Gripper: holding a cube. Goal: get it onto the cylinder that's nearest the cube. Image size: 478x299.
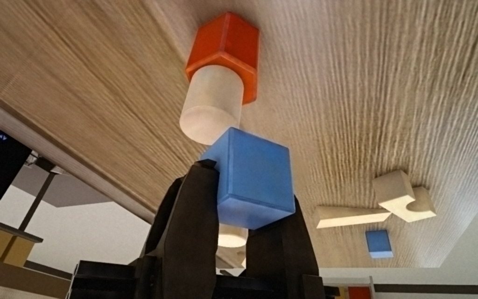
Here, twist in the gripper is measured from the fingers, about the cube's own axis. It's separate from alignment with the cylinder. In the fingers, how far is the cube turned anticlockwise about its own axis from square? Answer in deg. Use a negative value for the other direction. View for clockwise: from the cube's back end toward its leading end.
1

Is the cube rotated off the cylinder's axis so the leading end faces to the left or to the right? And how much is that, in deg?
Left, 5 degrees

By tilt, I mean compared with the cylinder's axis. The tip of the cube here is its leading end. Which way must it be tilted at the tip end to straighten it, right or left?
right

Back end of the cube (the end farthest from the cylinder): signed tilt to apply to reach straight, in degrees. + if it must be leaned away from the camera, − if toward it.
-4°

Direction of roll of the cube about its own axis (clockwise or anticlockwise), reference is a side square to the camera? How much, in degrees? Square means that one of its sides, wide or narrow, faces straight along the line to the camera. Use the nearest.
Clockwise, 33 degrees

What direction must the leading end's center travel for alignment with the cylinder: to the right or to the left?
Left

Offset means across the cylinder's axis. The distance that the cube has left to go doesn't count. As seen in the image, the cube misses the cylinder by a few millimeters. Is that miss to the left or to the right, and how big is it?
To the right, 17 mm

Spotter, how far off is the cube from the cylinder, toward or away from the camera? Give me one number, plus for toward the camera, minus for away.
+6 mm

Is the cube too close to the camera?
Yes.
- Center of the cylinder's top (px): [208, 128]
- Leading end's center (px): [243, 152]
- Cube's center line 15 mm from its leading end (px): [243, 183]
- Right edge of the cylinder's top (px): [238, 132]
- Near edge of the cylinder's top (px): [210, 106]
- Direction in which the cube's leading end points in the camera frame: [0.01, -0.85, 0.53]
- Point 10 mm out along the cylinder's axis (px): [205, 144]
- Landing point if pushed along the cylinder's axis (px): [245, 125]
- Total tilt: 6 degrees
